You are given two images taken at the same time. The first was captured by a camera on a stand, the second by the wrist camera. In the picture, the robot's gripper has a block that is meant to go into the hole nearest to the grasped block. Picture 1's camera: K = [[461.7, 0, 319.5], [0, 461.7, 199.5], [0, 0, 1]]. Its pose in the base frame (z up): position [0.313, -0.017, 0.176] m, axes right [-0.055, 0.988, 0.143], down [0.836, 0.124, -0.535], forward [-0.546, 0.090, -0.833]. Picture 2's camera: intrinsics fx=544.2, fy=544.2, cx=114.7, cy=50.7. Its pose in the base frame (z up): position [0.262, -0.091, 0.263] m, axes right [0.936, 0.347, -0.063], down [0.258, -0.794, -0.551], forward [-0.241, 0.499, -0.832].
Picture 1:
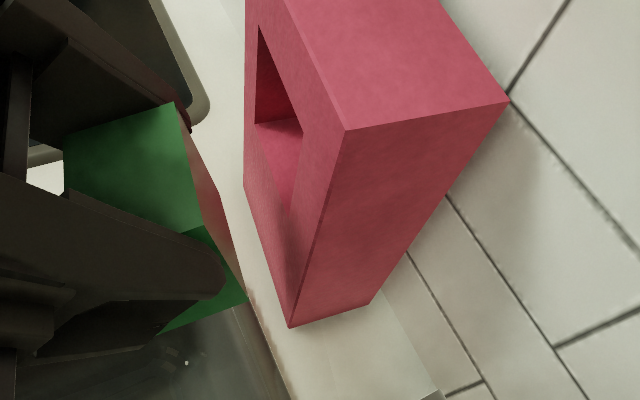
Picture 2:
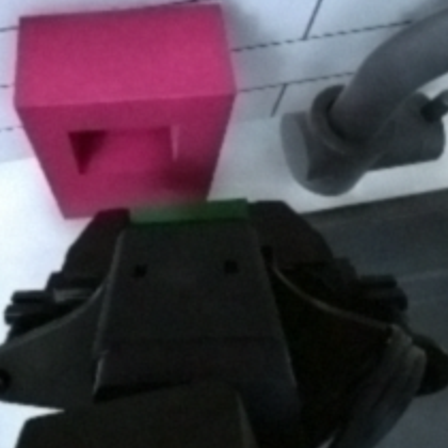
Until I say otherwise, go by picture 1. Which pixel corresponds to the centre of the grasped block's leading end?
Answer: (213, 206)

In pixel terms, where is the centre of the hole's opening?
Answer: (274, 127)

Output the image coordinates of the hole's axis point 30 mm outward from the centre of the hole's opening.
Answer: (163, 146)

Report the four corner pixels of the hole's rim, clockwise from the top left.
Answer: (258, 24), (303, 132), (288, 219), (254, 124)

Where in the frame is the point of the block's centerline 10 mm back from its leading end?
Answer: (173, 219)

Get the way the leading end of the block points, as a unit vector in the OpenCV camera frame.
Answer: [0.94, -0.33, 0.11]

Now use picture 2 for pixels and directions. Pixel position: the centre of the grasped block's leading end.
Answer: (188, 207)

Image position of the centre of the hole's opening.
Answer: (125, 151)

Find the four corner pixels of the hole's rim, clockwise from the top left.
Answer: (67, 132), (179, 124), (174, 168), (79, 174)

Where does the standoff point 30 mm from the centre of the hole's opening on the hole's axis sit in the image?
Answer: (130, 236)

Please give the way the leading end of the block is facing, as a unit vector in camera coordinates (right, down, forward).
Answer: [-0.06, -0.93, 0.36]

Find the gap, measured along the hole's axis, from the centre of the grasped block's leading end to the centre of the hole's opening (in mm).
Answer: 22

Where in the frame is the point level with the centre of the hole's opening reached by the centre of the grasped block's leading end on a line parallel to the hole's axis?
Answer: (181, 148)

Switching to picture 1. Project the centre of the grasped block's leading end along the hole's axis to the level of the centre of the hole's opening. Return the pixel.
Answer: (296, 188)

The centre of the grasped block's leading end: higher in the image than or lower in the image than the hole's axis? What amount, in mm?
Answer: 17 mm lower

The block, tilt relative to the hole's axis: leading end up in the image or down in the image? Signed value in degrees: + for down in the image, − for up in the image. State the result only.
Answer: -8

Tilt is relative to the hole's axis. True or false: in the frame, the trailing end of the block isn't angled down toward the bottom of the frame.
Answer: False

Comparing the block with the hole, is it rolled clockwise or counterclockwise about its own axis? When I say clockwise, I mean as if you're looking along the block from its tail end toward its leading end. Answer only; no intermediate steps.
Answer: Counterclockwise

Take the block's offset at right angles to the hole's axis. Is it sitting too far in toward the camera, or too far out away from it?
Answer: Too far in toward the camera

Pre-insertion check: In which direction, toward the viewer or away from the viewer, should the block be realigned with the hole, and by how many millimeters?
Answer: Away from the viewer, 12 mm

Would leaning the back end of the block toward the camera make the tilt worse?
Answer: No

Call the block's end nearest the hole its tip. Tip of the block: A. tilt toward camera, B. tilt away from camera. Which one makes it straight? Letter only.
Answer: B
